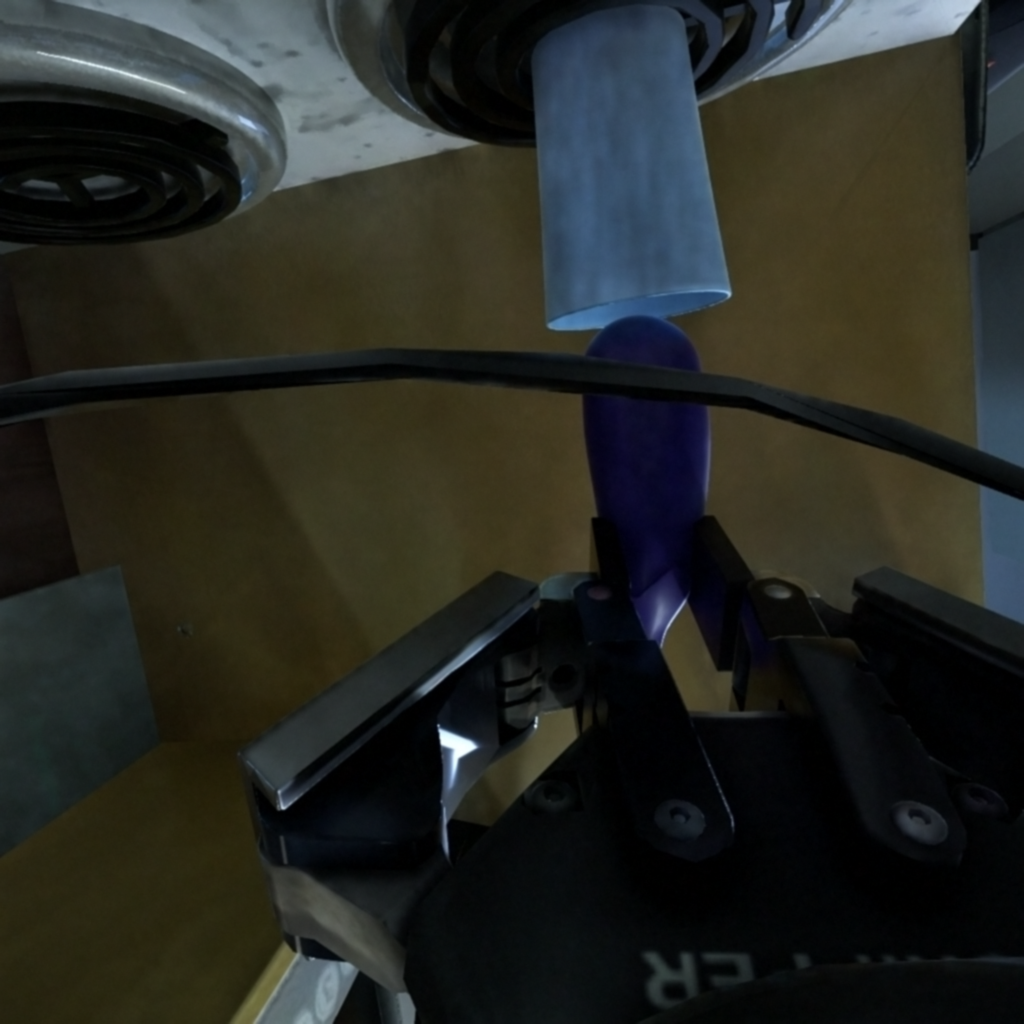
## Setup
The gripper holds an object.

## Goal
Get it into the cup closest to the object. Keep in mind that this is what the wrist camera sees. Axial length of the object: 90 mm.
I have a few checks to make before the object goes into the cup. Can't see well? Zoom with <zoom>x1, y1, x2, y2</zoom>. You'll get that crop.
<zoom>370, 160, 930, 720</zoom>
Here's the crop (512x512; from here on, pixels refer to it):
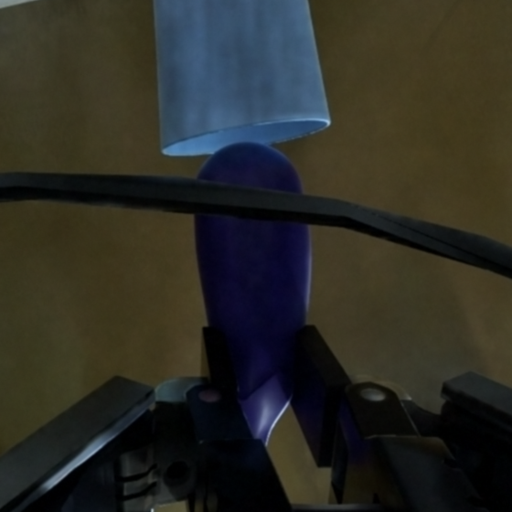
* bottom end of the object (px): [241, 144]
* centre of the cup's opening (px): [243, 139]
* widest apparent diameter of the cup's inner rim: 164 px
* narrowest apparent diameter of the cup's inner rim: 21 px
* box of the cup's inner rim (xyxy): [165, 120, 326, 154]
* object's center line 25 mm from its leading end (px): [248, 231]
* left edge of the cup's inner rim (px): [164, 152]
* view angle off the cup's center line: 83°
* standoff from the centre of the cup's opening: 2 mm
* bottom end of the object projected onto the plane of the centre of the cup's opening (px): [240, 136]

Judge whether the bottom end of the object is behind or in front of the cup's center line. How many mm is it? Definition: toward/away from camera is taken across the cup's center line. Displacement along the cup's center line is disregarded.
Hard to tell from this view: somewhere between 12 mm in front and 2 mm in front. I'd look again from closer, or from another side.

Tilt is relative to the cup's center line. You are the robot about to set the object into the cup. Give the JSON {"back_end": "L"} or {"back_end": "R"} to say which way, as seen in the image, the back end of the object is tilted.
{"back_end": "L"}

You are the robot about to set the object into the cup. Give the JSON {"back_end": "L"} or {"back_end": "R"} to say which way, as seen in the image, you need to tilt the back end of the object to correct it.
{"back_end": "R"}

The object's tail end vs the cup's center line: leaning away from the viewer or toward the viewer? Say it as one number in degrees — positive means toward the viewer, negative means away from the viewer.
12

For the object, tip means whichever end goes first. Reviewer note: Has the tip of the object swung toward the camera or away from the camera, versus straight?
The tip has swung 12° away from the camera.
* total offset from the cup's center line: 6 mm
